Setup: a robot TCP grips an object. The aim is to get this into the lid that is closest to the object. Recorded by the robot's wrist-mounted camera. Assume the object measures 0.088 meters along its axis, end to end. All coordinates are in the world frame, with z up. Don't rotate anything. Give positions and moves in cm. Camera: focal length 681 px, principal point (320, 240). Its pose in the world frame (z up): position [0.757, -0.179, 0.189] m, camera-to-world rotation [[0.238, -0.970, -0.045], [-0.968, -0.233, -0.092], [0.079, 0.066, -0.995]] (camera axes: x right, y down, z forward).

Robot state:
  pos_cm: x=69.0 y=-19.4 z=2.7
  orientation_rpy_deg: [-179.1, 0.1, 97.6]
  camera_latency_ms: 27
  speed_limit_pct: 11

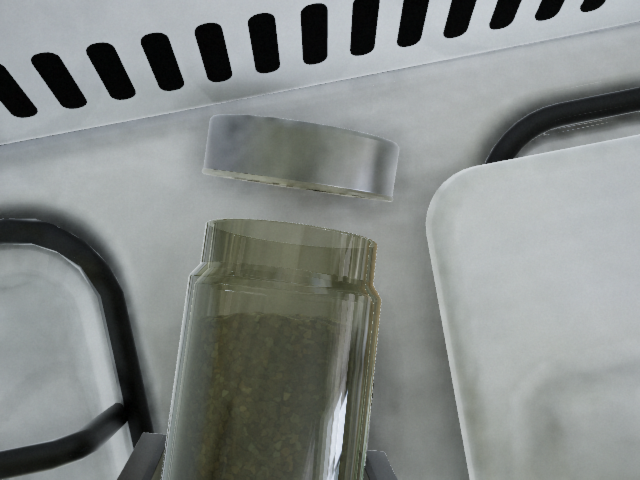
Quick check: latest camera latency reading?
27 ms
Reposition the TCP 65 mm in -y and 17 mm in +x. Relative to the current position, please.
x=1.7 y=-6.5 z=0.0
